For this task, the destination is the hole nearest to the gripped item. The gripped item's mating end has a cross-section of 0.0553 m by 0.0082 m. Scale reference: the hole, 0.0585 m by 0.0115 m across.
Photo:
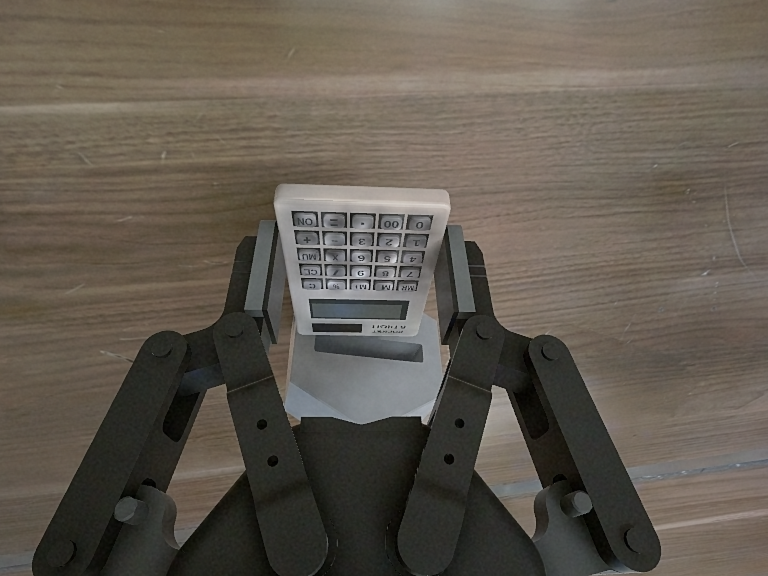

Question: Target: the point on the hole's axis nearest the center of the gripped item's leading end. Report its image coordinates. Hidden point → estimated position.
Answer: (383, 320)
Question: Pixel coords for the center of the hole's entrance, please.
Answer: (370, 347)
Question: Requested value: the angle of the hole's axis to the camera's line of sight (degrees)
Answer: 32
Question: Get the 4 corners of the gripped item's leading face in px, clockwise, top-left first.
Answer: (299, 320), (415, 322), (416, 337), (298, 335)
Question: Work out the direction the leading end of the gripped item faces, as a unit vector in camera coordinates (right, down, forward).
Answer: [-0.07, 0.56, 0.83]
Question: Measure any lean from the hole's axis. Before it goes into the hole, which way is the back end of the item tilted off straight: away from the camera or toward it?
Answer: The back end is tilted 7° toward the camera.
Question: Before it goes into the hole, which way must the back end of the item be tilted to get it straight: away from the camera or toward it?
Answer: The back end must be tilted 7° away from the camera.
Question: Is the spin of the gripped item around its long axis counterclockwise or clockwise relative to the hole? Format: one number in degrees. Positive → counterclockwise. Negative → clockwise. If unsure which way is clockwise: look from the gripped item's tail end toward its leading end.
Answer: 0
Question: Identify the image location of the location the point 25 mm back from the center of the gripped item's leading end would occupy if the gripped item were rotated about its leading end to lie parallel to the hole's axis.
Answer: (370, 298)
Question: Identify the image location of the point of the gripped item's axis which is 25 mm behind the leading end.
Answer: (359, 300)
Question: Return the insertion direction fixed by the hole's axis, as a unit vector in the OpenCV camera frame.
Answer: [-0.25, 0.58, 0.77]
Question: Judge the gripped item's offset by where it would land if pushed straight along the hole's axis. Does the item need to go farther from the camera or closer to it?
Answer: Farther from the camera, by 10 mm.
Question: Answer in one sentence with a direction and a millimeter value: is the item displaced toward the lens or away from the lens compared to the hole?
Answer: It is displaced 10 mm toward the lens.
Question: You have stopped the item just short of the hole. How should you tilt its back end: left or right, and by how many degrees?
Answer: Right, 9°
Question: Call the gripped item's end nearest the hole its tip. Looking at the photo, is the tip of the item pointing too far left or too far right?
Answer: It's pointing too far right.
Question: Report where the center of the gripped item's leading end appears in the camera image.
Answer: (358, 328)
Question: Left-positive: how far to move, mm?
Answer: -9 mm
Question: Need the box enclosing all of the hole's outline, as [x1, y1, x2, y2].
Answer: [313, 332, 423, 363]
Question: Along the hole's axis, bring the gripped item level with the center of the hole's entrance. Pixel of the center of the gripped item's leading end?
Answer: (347, 355)
